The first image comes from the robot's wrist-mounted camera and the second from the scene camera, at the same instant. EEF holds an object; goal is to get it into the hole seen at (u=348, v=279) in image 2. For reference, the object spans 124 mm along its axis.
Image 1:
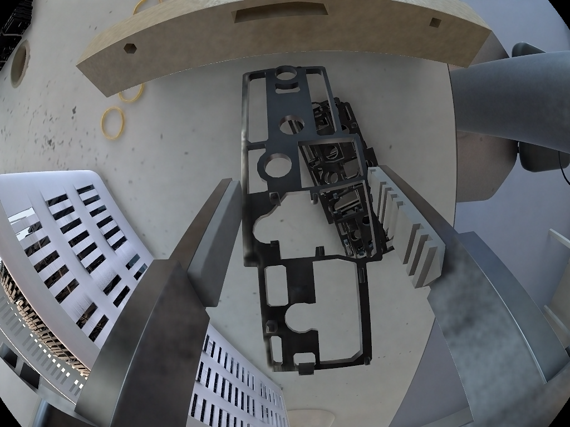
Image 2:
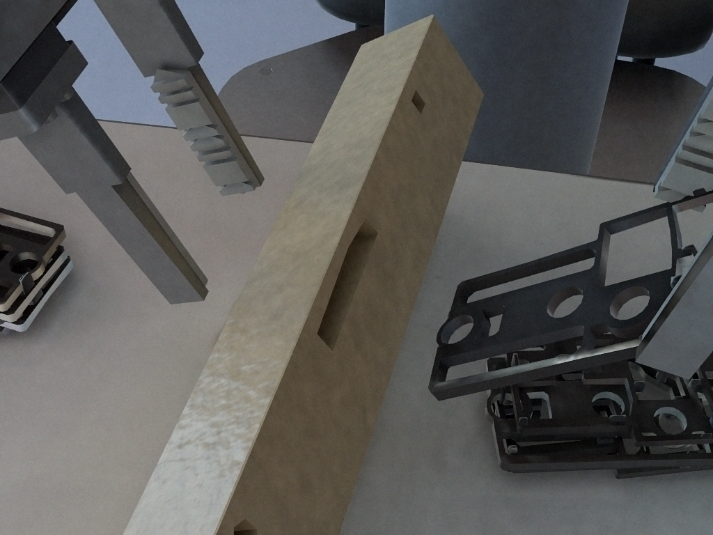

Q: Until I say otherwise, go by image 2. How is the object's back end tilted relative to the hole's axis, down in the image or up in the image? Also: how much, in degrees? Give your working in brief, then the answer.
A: Leading end at (439, 340)
50 mm back along its center line: (617, 294)
If it were straight, that would be at (620, 303)
The difference has a component of 9.2 px up in the image
At about 4.32 px/mm, that's 9.2 / 4.32 = 2.1 mm
Its back end leans asin(2.1 / 50) = 2° that way, so its leading end points down in the image
=> up, 2°
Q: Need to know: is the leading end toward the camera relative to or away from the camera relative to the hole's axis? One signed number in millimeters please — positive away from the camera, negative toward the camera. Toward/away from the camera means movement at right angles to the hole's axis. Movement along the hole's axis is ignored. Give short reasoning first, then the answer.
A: Image 2: leading end at (439, 340), hole at (348, 279)
Image 1: leading end at (283, 68), hole at (280, 9)
Let g be the gap along the axis, d the offset away from image 2's camera, and s the offset downward in image 2
s ≈ 20.9 mm
In image 2 it looks 18.9 mm out along the axis: 0.81 g + 0.58 d - 0.03 s = 18.9
In image 1 it looks -1.3 mm across the axis (right is positive): 0.76 d - 0.65 s = -1.3
Solving: g = 12.5 mm, d = 16.2 mm
=> 16.2
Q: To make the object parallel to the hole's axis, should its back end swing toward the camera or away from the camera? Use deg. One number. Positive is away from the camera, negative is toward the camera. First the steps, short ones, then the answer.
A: If it were straight, the object would be seen about 59° from end-on
It's seen about 58° from end-on
Its back end leans 59 - 58 = 1° toward the camera, so its leading end points away from the camera
=> 1
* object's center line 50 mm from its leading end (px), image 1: (293, 155)
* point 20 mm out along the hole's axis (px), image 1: (282, 31)
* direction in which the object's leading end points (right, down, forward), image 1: [-0.08, -0.96, 0.27]
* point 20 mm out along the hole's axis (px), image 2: (412, 261)
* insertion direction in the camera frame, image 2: [-0.79, 0.22, 0.57]
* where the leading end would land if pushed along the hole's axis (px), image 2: (401, 349)
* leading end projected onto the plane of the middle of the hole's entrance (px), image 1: (282, 53)
